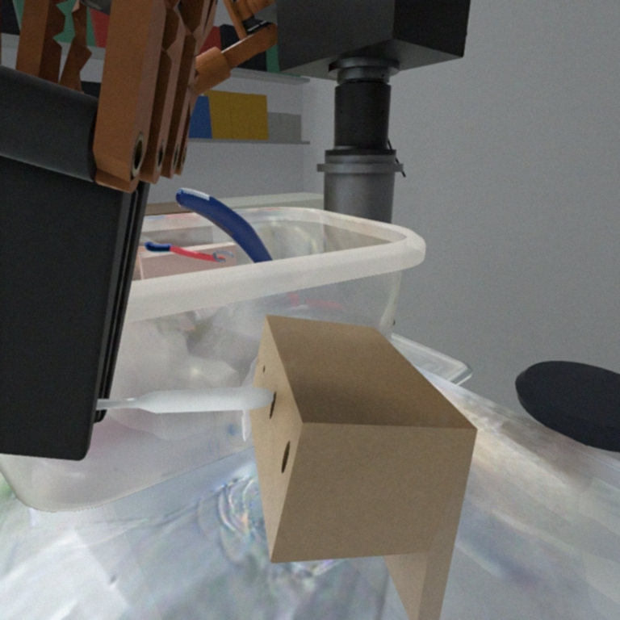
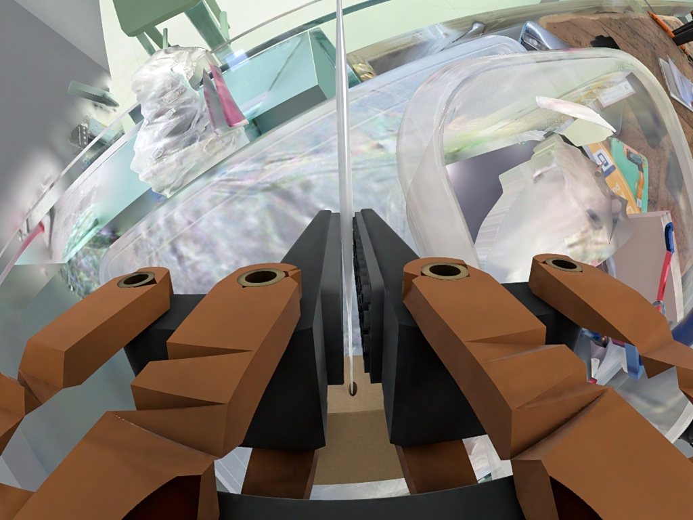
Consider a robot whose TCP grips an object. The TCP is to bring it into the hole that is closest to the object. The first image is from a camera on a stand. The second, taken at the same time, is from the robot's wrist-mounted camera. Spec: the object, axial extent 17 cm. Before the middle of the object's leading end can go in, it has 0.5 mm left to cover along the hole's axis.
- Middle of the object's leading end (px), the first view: [273, 397]
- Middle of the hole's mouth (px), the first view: [272, 405]
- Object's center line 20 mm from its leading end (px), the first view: [198, 400]
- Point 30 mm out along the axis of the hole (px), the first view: [160, 399]
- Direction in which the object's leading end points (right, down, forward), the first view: [0.98, 0.01, 0.22]
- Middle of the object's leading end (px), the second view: [352, 392]
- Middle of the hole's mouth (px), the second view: [353, 388]
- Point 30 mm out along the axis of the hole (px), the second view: [348, 318]
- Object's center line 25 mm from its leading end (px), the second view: [350, 330]
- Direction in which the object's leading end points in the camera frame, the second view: [0.03, 0.99, 0.11]
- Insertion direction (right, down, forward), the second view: [0.06, 0.97, 0.24]
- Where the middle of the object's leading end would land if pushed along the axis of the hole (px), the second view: [352, 393]
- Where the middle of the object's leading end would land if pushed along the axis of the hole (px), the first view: [274, 397]
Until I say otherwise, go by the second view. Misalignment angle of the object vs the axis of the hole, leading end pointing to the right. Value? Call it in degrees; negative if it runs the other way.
-1
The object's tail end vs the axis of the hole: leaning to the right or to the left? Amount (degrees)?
1° right
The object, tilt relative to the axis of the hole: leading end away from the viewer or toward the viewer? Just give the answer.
Toward
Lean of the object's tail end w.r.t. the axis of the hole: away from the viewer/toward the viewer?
Away
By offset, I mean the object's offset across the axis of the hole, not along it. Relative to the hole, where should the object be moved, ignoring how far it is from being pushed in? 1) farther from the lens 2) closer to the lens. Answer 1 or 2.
1
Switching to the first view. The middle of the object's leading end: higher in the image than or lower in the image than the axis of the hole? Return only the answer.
Higher
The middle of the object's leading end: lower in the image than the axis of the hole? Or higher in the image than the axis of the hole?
Higher
